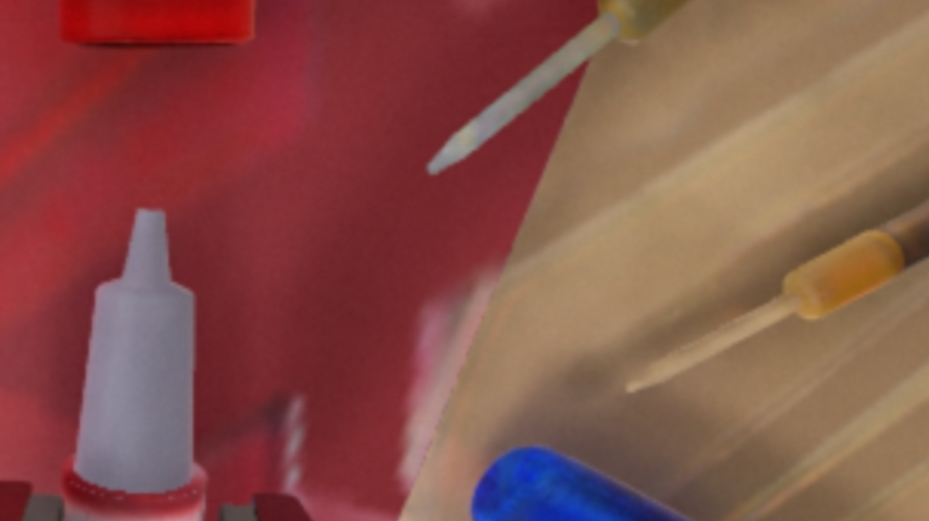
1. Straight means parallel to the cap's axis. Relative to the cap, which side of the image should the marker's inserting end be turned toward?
Left
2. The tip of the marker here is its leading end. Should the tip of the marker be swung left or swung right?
It should be swung left.
